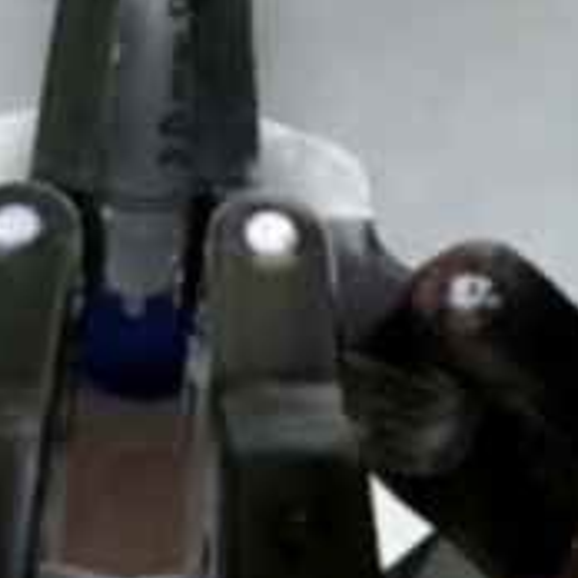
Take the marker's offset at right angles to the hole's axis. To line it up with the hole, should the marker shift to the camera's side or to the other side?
the camera's side

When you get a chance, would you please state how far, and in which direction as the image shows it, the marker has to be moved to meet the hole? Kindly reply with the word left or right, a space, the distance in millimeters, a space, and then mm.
right 1.5 mm

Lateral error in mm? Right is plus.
-1.5 mm

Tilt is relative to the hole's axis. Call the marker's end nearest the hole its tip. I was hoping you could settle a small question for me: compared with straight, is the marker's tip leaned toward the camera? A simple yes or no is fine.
Yes

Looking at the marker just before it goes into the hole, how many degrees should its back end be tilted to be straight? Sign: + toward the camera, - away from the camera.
+11°
